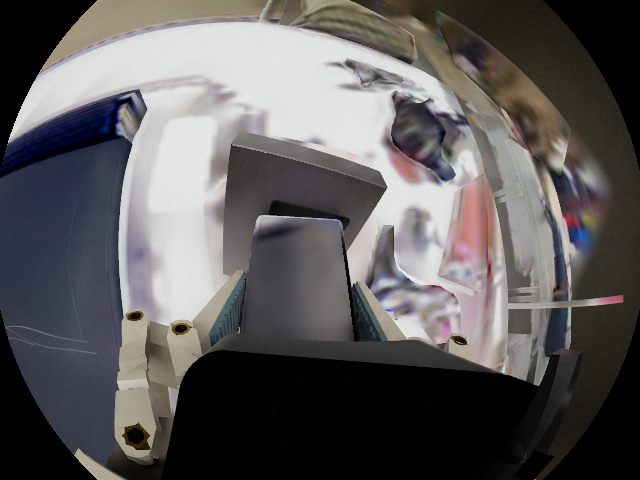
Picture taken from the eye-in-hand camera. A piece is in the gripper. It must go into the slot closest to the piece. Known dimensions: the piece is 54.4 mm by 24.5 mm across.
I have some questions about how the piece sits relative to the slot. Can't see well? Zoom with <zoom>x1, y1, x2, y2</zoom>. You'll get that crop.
<zoom>190, 180, 380, 370</zoom>
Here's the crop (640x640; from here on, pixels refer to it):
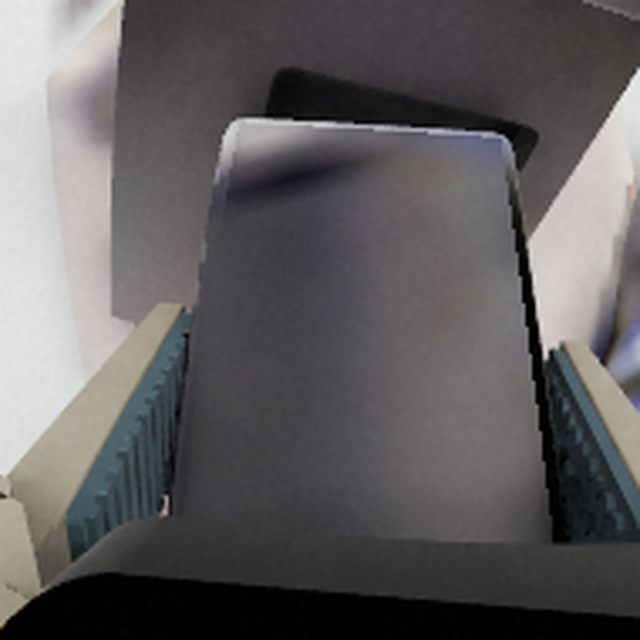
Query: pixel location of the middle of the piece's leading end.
(366, 163)
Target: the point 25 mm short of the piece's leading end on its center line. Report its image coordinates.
(365, 266)
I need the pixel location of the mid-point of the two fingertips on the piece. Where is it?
(368, 371)
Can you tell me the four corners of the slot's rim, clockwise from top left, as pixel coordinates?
(276, 63), (544, 130), (497, 211), (253, 157)
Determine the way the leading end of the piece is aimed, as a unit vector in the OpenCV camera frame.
[-0.05, -0.76, 0.64]
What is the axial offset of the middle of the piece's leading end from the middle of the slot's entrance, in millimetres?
6.6 mm
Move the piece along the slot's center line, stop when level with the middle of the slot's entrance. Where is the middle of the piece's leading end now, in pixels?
(367, 140)
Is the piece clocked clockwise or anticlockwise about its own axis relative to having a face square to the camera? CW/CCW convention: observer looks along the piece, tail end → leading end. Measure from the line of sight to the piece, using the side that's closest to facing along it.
clockwise
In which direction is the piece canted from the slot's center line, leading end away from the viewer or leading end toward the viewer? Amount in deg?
toward, 3°
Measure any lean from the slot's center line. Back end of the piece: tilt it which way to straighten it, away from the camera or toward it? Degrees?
Toward the camera, 3°
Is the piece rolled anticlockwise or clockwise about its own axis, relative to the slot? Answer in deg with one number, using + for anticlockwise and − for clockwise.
12
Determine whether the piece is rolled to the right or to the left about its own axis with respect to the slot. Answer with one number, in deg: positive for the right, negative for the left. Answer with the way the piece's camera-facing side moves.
-12
